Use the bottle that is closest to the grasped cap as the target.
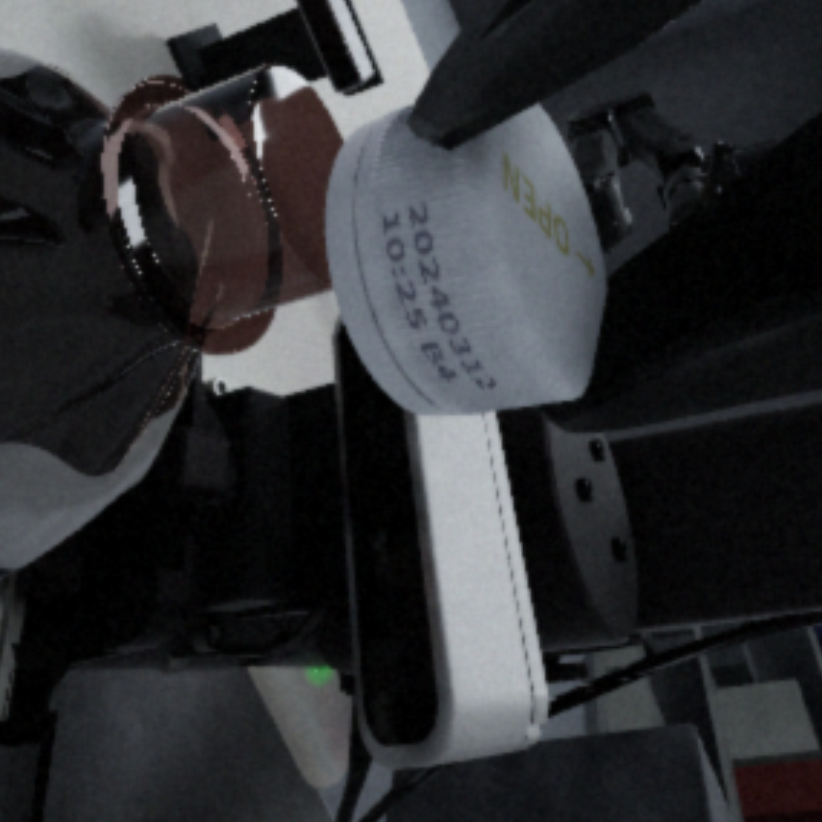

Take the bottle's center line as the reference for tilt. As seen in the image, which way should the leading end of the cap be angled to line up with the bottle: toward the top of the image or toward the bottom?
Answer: bottom
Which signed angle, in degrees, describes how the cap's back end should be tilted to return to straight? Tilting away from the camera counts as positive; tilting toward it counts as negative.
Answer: +12°
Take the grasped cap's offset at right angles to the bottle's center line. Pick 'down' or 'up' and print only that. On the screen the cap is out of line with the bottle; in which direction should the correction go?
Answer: up
